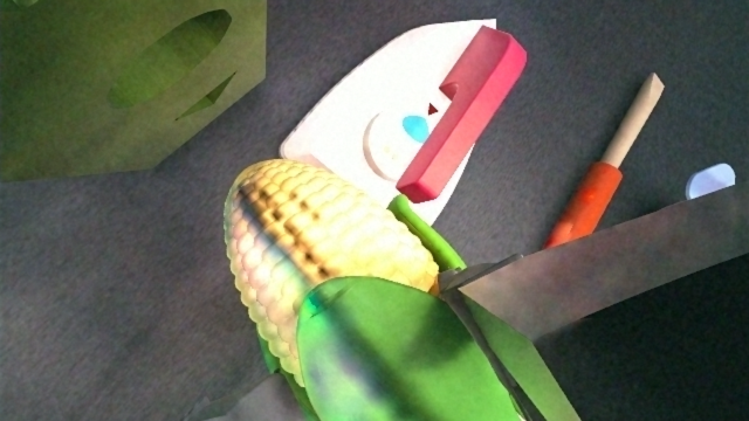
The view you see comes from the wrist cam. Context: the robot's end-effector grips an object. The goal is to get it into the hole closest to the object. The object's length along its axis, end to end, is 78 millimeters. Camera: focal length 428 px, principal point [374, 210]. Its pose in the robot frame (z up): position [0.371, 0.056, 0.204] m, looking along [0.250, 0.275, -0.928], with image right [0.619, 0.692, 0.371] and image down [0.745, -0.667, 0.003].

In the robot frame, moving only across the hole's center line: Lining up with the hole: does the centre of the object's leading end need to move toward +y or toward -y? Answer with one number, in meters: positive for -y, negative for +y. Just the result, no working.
-0.0039
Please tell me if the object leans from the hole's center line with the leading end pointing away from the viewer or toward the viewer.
away
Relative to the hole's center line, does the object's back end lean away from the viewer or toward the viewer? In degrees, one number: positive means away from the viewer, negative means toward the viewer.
-10
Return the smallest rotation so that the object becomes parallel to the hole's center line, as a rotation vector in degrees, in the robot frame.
[0, 10, 4]
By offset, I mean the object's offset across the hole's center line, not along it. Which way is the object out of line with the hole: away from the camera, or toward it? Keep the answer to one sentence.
It is out of line toward the camera.
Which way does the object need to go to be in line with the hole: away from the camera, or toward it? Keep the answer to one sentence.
It needs to go away from the camera.
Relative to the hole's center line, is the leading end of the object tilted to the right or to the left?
right
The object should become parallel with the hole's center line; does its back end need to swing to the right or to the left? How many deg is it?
3° right
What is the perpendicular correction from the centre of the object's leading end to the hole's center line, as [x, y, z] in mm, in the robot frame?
[0.0, 3.9, -1.4]
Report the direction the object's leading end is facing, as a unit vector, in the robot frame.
[-0.98, 0.07, -0.17]
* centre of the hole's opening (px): [172, 61]
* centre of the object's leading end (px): [245, 169]
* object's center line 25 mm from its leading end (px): [320, 261]
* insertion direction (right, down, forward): [-0.62, -0.74, -0.25]
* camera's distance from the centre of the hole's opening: 10.0 cm
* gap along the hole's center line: 0.0253 m
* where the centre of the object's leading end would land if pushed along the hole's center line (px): [155, 70]
